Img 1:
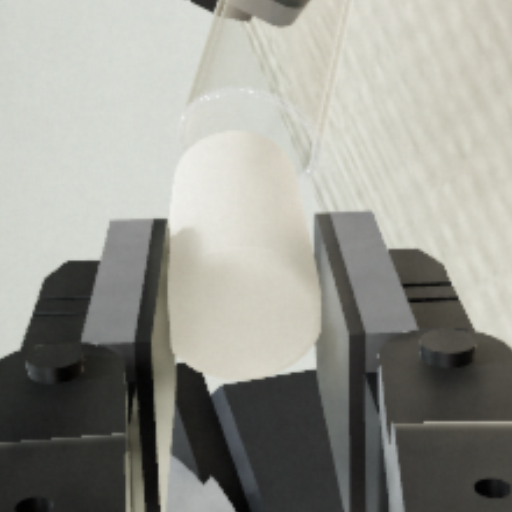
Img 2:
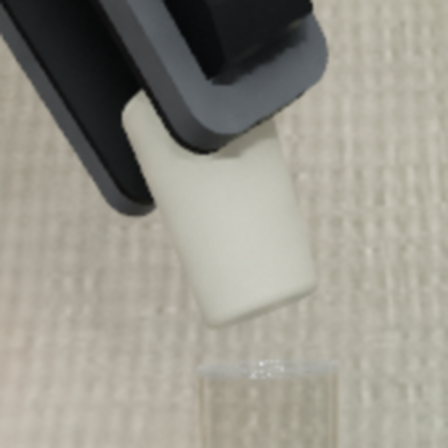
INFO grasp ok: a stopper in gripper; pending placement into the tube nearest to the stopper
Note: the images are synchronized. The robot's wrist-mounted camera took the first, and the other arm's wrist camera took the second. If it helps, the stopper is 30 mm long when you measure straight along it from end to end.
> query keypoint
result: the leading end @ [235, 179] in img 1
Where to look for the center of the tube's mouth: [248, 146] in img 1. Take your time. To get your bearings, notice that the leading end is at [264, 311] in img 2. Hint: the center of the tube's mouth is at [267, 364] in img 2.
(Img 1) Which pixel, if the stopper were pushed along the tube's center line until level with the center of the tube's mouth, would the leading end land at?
[244, 142]
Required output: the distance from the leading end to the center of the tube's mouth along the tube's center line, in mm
7.0
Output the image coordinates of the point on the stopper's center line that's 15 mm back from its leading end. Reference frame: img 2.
[226, 201]
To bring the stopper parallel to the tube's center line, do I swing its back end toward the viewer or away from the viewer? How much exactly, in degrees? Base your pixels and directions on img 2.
5° toward
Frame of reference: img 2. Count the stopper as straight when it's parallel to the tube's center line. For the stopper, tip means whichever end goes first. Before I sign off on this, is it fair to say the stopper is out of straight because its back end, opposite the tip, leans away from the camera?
Yes
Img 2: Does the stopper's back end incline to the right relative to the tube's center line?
No
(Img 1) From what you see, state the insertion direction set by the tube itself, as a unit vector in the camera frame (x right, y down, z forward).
[0.18, -0.71, 0.68]
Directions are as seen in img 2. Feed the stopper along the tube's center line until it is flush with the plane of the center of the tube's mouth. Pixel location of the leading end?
[265, 364]
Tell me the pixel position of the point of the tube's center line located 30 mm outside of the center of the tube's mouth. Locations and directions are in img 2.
[261, 127]
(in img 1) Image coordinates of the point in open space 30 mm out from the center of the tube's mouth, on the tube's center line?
[203, 317]
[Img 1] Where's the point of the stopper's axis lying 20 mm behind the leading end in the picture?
[239, 269]
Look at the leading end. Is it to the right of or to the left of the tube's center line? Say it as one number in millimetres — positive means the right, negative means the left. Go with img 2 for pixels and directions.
-0.3
